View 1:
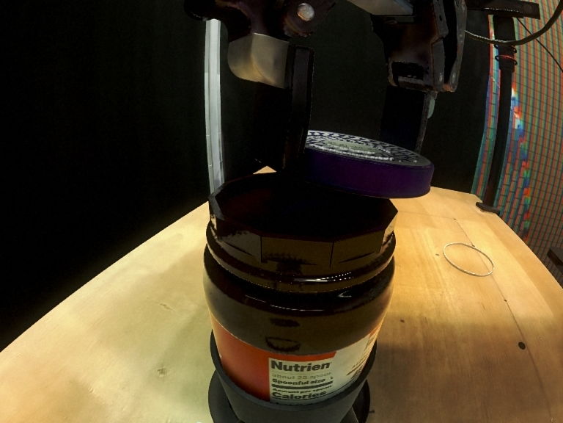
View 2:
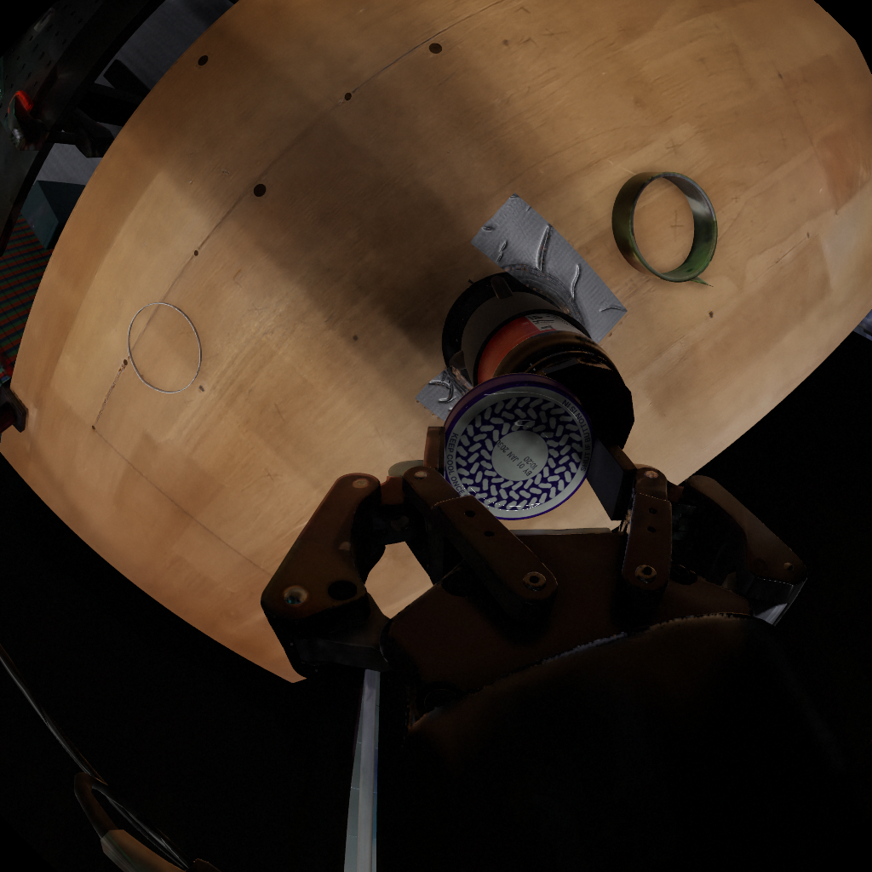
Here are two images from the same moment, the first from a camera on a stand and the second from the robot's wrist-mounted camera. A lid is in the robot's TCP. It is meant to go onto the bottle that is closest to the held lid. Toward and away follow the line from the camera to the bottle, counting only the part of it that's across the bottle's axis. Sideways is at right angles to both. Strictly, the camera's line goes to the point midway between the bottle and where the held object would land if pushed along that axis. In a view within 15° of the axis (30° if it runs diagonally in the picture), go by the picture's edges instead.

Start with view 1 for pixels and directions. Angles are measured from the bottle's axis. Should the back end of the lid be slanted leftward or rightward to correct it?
It should be slanted leftward.
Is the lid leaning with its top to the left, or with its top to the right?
Top to the right
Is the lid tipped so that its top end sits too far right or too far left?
right
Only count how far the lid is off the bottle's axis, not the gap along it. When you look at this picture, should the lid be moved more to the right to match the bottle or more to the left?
left
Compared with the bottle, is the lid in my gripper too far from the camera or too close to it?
It's too far from the camera.
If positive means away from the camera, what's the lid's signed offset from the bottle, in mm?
+24.4 mm
